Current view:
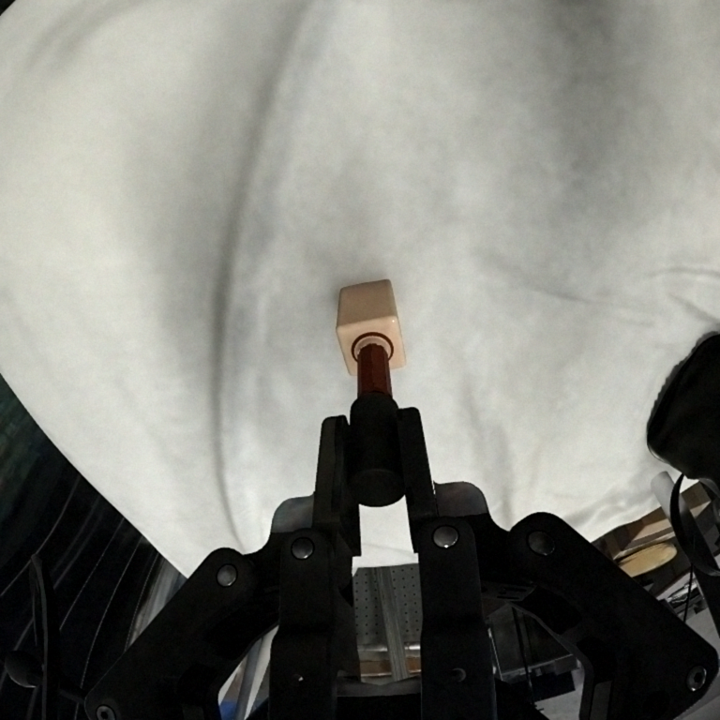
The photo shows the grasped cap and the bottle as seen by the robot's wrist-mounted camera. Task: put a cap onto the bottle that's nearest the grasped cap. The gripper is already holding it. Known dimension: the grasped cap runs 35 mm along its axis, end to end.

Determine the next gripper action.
Swing the cap's back end 5 degrees away from the viewer, pivoting on its leading end. Then guide it straight on.
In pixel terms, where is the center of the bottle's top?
[375, 400]
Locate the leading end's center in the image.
[374, 411]
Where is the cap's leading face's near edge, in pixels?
[373, 391]
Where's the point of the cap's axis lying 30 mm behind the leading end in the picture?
[376, 477]
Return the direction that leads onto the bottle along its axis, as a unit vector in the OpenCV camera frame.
[0.00, -0.58, 0.82]
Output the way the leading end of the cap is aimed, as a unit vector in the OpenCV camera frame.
[0.01, -0.50, 0.87]
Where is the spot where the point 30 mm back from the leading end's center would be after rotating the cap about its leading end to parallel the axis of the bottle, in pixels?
[377, 483]
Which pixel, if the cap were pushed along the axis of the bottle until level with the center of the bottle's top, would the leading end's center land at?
[374, 399]
